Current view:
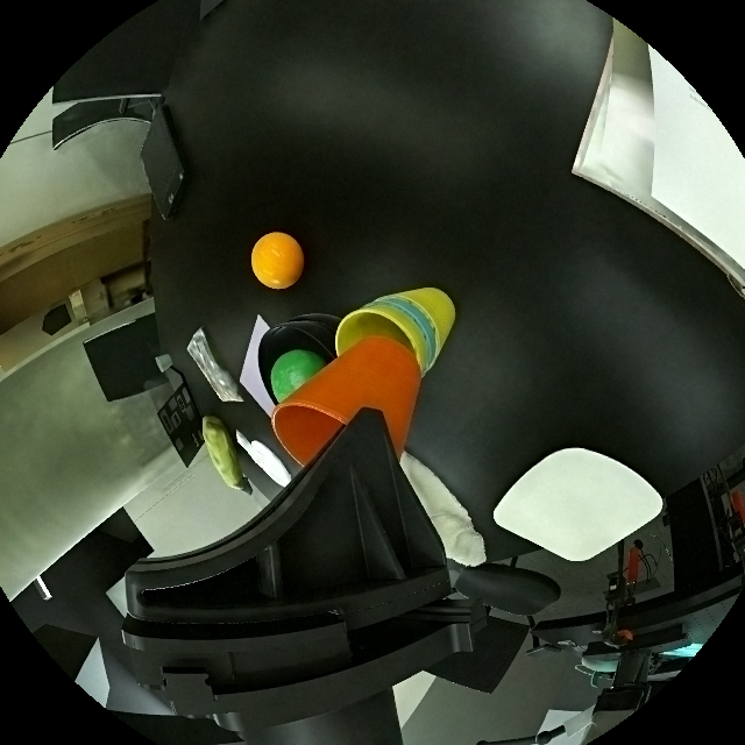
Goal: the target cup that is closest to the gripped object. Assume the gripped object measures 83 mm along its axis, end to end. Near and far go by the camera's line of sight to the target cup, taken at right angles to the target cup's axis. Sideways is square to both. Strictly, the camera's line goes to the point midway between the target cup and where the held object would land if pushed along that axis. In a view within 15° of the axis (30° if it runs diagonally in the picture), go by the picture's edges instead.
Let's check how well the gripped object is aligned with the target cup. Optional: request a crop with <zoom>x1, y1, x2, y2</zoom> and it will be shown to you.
<zoom>280, 230, 530, 480</zoom>
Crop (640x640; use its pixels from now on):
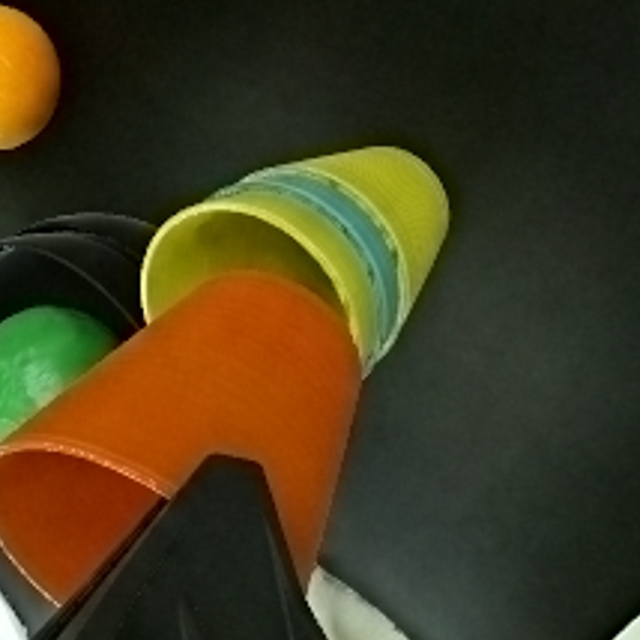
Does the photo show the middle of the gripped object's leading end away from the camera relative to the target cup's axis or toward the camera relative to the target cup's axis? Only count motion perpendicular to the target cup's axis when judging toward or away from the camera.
Toward
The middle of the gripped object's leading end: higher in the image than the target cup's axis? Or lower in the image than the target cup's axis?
Lower
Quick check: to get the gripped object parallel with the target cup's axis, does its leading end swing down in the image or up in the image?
Down
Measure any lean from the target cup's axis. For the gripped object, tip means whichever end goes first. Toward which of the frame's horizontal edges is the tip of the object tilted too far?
Toward the top edge
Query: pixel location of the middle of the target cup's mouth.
(241, 325)
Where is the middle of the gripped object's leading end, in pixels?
(270, 350)
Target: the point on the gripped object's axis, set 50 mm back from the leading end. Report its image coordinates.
(189, 473)
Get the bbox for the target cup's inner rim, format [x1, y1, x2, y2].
[147, 210, 350, 427]
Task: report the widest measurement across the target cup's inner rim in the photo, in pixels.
239 px
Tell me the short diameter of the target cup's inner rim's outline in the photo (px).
177 px
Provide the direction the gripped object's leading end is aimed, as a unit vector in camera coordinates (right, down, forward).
[0.42, -0.60, 0.68]
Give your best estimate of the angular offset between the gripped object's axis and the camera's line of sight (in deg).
45°
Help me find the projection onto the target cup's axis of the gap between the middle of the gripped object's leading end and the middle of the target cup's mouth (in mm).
12 mm
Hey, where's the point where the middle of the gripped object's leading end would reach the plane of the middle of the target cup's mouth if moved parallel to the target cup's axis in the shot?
(290, 333)
